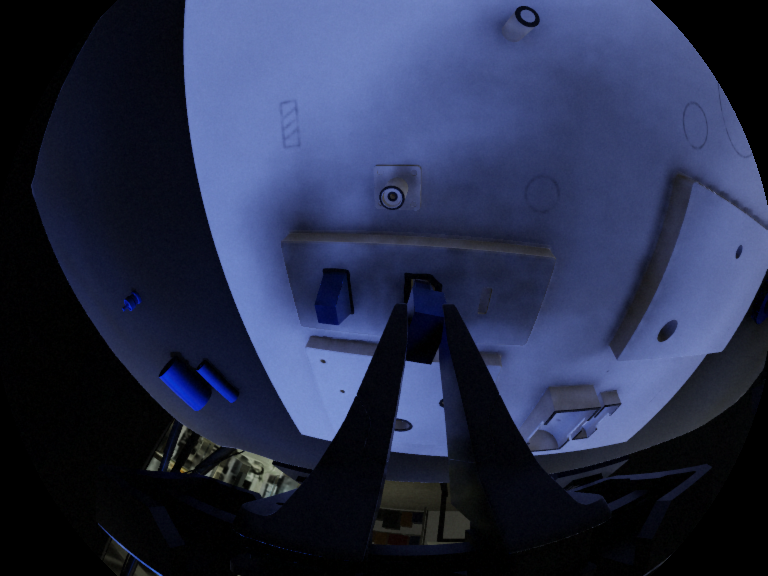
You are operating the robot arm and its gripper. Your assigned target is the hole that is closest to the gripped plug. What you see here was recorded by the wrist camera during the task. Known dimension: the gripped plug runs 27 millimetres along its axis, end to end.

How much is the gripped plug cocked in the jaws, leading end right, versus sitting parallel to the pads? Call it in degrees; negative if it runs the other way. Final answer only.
0
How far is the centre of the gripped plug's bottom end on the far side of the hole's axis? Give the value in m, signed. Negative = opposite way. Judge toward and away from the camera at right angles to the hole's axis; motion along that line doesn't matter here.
-0.0016
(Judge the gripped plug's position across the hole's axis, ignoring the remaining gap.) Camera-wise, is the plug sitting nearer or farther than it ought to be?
nearer
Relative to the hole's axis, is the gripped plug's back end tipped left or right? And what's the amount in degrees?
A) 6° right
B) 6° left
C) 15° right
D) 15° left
A
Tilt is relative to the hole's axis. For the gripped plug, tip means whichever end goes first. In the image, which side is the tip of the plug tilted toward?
Left
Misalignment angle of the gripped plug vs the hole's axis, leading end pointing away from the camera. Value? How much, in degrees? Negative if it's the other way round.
5
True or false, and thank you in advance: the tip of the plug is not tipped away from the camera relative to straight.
False
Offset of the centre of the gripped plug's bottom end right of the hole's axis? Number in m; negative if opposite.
-0.0010
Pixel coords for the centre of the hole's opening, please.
(421, 298)
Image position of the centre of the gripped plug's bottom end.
(419, 298)
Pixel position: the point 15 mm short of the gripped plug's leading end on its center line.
(421, 319)
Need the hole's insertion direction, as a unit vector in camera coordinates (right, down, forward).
[0.17, -0.56, 0.81]
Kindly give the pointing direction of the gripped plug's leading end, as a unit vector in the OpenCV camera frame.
[0.05, -0.49, 0.87]
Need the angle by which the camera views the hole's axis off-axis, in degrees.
36°
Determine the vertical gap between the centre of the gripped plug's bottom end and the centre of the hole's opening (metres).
0.0027 m
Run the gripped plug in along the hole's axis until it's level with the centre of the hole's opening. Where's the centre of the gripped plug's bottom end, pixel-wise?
(419, 295)
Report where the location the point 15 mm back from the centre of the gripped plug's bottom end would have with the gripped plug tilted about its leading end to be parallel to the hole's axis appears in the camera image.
(416, 322)
